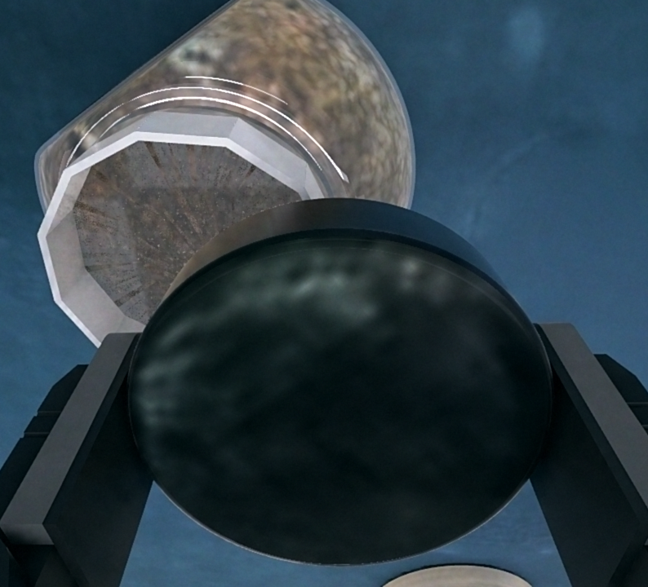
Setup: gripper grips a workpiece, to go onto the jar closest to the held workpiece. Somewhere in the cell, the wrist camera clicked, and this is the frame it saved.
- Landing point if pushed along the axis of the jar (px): (333, 322)
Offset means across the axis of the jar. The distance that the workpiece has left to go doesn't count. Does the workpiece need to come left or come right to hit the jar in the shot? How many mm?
Left, 28 mm
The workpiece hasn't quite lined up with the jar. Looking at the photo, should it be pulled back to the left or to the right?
It should be pulled back to the left.
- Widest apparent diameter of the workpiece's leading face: 367 px
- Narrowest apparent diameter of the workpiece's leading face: 301 px
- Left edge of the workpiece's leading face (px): (154, 341)
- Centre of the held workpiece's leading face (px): (334, 373)
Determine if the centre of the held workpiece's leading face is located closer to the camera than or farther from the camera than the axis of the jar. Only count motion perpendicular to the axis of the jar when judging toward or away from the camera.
Farther
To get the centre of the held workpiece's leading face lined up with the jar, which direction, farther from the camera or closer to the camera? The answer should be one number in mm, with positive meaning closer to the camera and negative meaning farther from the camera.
5
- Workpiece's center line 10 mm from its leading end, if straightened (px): (335, 416)
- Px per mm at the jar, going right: 5.4
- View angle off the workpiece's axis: 36 degrees
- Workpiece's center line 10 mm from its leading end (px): (335, 411)
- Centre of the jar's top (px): (191, 279)
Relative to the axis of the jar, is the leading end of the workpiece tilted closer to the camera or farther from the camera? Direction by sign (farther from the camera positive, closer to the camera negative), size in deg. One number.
7
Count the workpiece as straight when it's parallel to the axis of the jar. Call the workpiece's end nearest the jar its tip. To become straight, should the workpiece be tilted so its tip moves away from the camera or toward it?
It should be tilted so its tip moves toward the camera.
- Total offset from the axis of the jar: 29 mm
